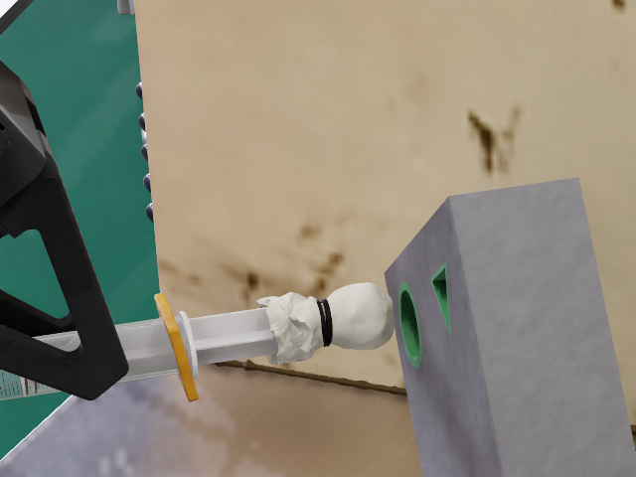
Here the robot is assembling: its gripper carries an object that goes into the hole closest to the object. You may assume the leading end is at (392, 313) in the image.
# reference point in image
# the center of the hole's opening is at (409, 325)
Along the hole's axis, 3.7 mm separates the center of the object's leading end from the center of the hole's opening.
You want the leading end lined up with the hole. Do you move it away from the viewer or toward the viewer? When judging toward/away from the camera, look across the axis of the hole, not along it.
toward

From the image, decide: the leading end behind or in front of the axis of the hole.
behind

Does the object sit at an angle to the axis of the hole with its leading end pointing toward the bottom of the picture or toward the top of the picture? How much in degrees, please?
0°

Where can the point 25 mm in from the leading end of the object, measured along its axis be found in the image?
(306, 326)

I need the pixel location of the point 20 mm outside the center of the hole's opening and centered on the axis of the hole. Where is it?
(341, 336)

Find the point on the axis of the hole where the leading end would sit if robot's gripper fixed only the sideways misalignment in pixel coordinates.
(397, 327)

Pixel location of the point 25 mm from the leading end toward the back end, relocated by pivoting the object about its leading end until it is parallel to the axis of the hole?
(306, 326)

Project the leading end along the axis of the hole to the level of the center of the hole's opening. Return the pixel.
(404, 311)
